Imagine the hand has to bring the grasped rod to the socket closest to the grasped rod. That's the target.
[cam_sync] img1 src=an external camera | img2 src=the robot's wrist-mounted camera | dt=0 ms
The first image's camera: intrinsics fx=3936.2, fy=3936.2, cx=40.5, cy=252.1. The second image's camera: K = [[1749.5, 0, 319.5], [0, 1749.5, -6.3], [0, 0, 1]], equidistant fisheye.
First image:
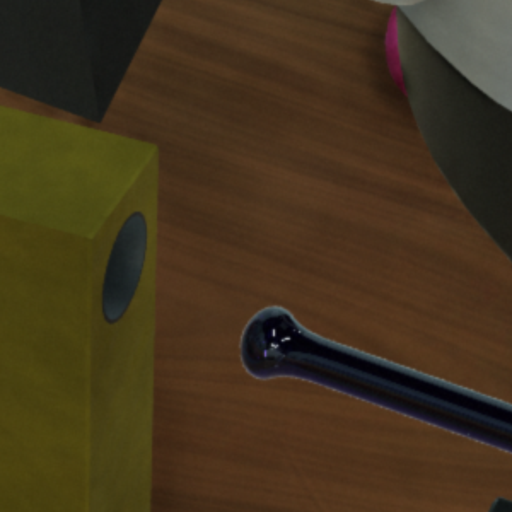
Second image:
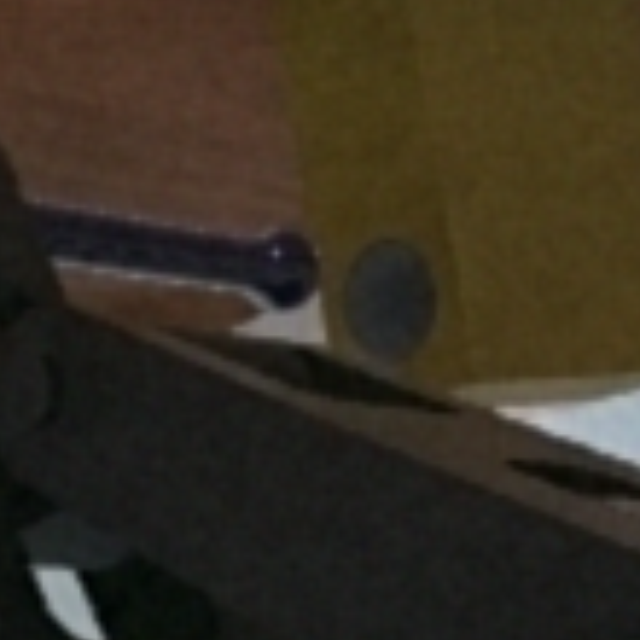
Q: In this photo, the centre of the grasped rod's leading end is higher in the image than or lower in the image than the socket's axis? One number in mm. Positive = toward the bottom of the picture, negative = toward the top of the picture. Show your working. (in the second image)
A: Leading end at [304, 273], socket at [388, 301]
Gap along the axis ≈ 19.5 mm
Pushed straight in, it lands at [413, 277]
Its miss has a component of 25.0 px toward the top of the picture
Scale that way ≈ 7.92 px/mm
Offset = 25.0 / 7.92 = 3.2 mm
=> -3.2
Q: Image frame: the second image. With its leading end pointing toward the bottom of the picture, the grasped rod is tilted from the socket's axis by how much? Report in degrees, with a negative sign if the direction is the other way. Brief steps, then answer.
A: Leading end at [304, 273]
30 mm back along its center line: [110, 243]
If it were straight, that would be at [106, 266]
The difference has a component of 22.8 px toward the top of the picture
At about 9.49 px/mm, that's 22.8 / 9.49 = 2.4 mm
Its tail end leans asin(2.4 / 30) = 5° that way, so its leading end points toward the bottom of the picture
=> 5
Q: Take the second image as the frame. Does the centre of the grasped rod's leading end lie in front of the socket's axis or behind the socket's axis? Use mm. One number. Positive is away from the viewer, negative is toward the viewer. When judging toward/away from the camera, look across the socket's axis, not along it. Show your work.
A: The second image: leading end at [304, 273], socket at [388, 301]
The first image: leading end at [243, 333], socket at [124, 267]
Let g be the gap along the axis, d the offset away from the second image's camera, and s the offset downward in the second image
s ≈ -3.2 mm
In the second image it looks 9.8 mm out along the axis: 0.66 g + 0.75 d + 0.01 s = 9.8
In the first image it looks 17.9 mm out along the axis: 0.95 g + 0.28 d - 0.13 s = 17.9
Solving: g = 19.6 mm, d = -4.2 mm
=> -4.2
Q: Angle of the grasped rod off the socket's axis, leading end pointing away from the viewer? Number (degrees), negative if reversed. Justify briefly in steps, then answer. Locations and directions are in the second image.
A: If it were straight, the grasped rod would be seen about 44° from end-on
It's seen about 44° from end-on
Its tail end leans 44 - 44 = 0°
=> 0
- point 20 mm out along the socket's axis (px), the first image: [260, 303]
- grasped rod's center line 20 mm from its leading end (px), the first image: [380, 382]
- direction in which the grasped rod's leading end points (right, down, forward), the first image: [-0.90, -0.32, 0.30]
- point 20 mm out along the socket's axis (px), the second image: [277, 299]
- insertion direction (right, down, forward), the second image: [0.69, 0.14, 0.71]
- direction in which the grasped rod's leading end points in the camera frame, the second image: [0.67, 0.22, 0.71]
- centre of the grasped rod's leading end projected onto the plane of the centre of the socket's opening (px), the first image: [111, 298]
